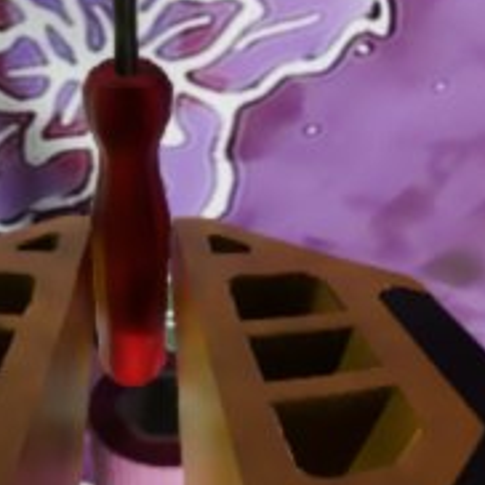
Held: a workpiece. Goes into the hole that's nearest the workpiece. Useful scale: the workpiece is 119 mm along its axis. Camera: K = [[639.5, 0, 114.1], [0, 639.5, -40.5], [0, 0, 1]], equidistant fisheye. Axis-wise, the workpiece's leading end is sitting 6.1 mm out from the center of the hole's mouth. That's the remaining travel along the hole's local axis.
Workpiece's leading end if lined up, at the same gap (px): (170, 383)
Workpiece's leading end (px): (133, 370)
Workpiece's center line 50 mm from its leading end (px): (127, 128)

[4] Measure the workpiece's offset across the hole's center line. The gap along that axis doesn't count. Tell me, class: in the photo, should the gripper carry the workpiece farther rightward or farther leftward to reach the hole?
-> It should carry it farther rightward.

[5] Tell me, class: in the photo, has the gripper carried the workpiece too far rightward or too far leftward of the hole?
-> It has carried it too far leftward.
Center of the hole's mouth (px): (169, 404)
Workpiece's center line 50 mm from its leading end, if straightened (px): (130, 112)
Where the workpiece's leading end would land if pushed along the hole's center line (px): (133, 392)
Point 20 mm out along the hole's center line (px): (173, 327)

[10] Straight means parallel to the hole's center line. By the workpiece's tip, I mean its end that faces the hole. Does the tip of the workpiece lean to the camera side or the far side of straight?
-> It leans to the far side, by 5°.

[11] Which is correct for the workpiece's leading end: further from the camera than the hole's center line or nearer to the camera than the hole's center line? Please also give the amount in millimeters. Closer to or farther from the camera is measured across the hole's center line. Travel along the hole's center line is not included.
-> Further, 2.9 mm

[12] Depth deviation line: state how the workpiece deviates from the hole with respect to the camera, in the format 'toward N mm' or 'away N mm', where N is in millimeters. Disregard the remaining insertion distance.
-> away 2.9 mm
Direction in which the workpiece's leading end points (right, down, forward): [0.03, 0.96, 0.28]
